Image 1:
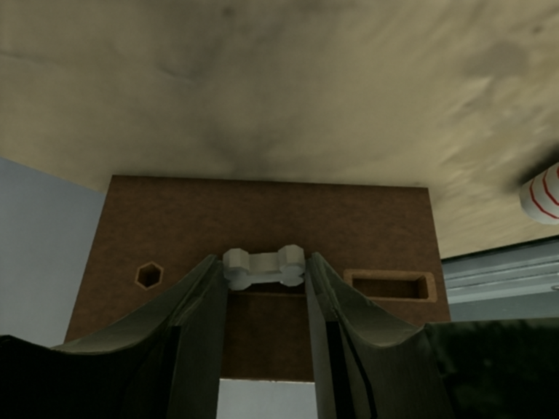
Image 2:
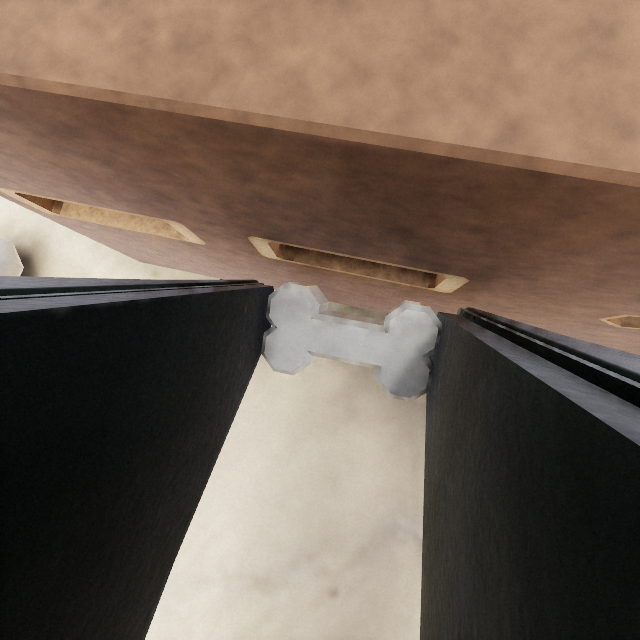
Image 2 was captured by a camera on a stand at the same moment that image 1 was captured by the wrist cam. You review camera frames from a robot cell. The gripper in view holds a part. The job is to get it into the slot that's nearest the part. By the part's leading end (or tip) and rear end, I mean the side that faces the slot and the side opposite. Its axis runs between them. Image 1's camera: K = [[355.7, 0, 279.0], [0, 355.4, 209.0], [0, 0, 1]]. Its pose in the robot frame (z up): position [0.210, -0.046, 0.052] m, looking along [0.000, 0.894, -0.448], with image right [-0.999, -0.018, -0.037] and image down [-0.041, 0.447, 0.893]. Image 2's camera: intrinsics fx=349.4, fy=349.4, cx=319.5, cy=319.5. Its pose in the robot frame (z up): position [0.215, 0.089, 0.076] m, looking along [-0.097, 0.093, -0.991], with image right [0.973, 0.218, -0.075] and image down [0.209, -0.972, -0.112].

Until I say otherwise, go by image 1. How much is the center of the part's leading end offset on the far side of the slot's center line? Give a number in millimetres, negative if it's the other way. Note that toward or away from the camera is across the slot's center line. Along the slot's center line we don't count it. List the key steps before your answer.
Image 1: leading end at (265, 278), slot at (269, 280)
Image 2: leading end at (357, 293), slot at (354, 266)
Let g be the gap along the axis, d the offset away from image 1's camera, and s the offset to the right in image 1
s ≈ -1.7 mm
In image 1 it looks 0.8 mm out along the axis: 0.26 g + 0.96 d + 0.02 s = 0.8
In image 2 it looks 4.8 mm out along the axis: 0.97 g + 0.26 d + 0.03 s = 4.8
Solving: g = 5.1 mm, d = -0.5 mm
Final answer: -0.5
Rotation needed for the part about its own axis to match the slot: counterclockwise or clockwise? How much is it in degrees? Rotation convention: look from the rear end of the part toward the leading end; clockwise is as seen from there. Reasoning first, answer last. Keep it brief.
Across its leading end, its midline runs from (230, 281) to (299, 276)
Matched to the slot, that would run from (231, 277) to (299, 279)
So it's rolled about 6° counterclockwise
Final answer: Clockwise, 6 deg
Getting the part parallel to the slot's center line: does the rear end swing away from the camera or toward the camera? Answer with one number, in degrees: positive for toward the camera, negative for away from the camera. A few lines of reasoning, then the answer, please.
If it were straight, the part would be seen about 16° from end-on
It's seen about 30° from end-on
Its rear end leans 30 - 16 = 14° away from the camera, so its leading end points toward the camera
Final answer: +14
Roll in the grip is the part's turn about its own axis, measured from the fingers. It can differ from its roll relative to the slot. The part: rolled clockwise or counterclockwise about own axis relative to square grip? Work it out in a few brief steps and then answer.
Across its leading end, its midline runs from (230, 281) to (299, 276)
Square in the fingers, that would run from (230, 279) to (299, 277)
So it's rolled about 2° counterclockwise
Final answer: Counterclockwise
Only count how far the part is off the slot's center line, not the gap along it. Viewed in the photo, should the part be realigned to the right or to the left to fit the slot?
Right
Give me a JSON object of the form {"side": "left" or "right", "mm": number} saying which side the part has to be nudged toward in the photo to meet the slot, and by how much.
{"side": "right", "mm": 1.7}
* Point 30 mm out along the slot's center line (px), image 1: (268, 258)
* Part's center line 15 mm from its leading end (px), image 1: (263, 259)
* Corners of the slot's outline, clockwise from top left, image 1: (233, 266), (307, 269), (307, 294), (230, 291)
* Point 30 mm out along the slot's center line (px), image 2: (320, 421)
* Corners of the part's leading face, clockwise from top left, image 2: (275, 281), (292, 280), (434, 304), (439, 308)
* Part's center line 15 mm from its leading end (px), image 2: (344, 369)
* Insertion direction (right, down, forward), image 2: [0.22, -0.97, 0.09]
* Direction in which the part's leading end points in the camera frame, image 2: [0.15, -0.98, -0.15]
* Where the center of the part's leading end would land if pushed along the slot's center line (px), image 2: (363, 267)
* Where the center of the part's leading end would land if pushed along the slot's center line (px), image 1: (265, 281)
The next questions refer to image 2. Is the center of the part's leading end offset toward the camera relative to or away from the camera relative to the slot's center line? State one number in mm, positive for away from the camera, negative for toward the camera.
-0.8
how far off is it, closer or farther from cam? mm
closer, 0.8 mm
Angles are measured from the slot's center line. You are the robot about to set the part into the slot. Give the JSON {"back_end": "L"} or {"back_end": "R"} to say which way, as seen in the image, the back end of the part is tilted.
{"back_end": "R"}
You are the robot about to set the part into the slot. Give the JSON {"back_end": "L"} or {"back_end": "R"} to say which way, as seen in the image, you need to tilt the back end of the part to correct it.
{"back_end": "L"}
